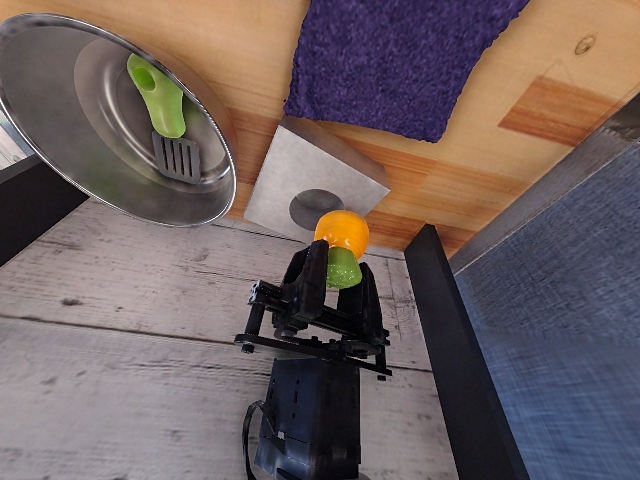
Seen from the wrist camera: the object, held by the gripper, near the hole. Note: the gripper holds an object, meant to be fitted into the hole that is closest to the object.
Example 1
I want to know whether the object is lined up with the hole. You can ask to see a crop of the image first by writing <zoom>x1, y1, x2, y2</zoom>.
<zoom>250, 110, 460, 320</zoom>
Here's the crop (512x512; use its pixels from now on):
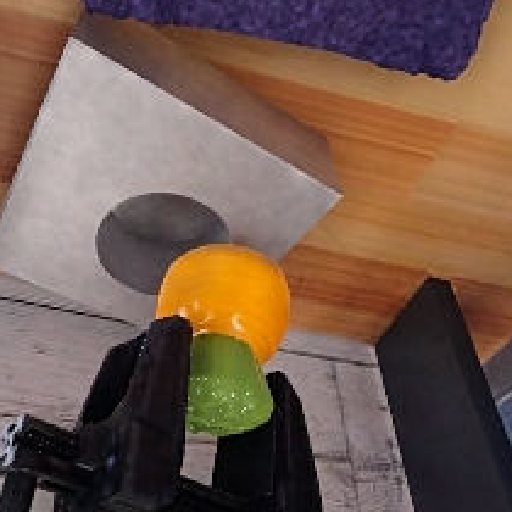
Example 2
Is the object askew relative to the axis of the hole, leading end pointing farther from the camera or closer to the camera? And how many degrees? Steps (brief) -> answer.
Leading end at (225, 281)
50 mm back along its center line: (212, 427)
If it were straight, that would be at (227, 419)
The difference has a component of 9.5 px farther from the camera
At about 2.04 px/mm, that's 9.5 / 2.04 = 4.7 mm
Its tail end leans asin(4.7 / 50) = 5° that way, so its leading end points closer to the camera
So: 5° closer
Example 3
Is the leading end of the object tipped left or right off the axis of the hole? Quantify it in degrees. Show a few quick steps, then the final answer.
Leading end at (225, 281)
50 mm back along its center line: (212, 427)
If it were straight, that would be at (227, 419)
The difference has a component of 14.4 px left
At about 3.93 px/mm, that's 14.4 / 3.93 = 3.7 mm
Its tail end leans asin(3.7 / 50) = 4° that way, so its leading end points right
So: 4° right
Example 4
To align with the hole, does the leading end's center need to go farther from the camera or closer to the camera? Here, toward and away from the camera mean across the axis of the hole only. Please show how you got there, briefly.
Leading end at (225, 281), hole at (163, 249)
Gap along the axis ≈ 9.5 mm
Pushed straight in, it lands at (224, 261)
Its miss has a component of 9.6 px farther from the camera
Scale that way ≈ 2.33 px/mm
Offset = 9.6 / 2.33 = 4.1 mm
So: closer
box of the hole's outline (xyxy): [95, 192, 231, 296]
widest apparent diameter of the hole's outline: 136 px
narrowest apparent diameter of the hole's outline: 103 px
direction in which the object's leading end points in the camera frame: [0.13, -0.80, 0.59]
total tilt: 7°
